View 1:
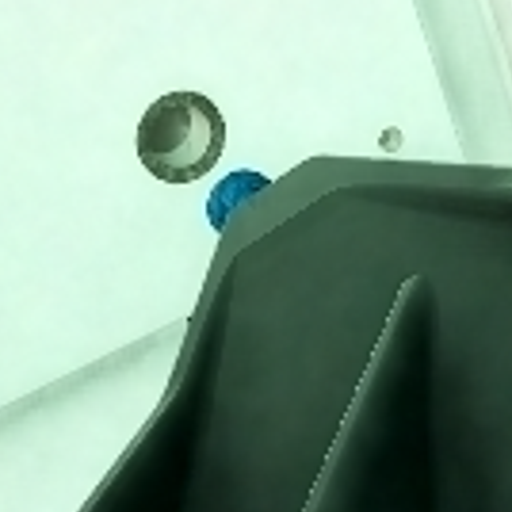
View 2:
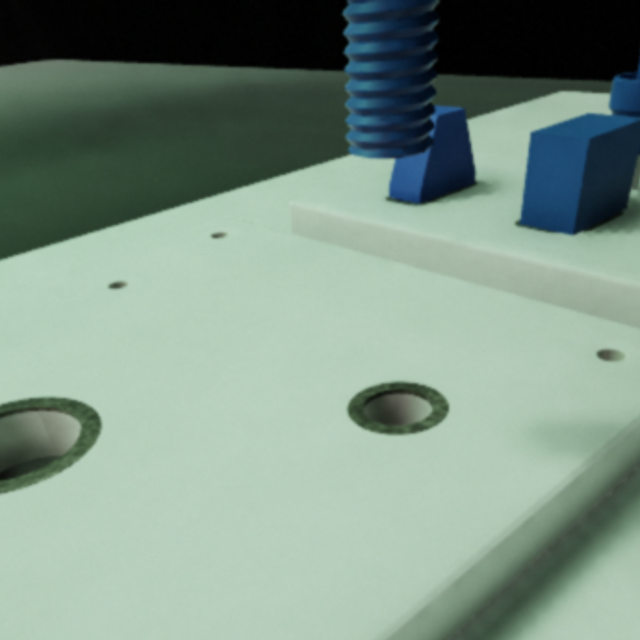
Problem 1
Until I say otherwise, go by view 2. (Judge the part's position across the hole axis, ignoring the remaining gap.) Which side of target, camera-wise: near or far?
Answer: Near.

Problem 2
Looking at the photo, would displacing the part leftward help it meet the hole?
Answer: No
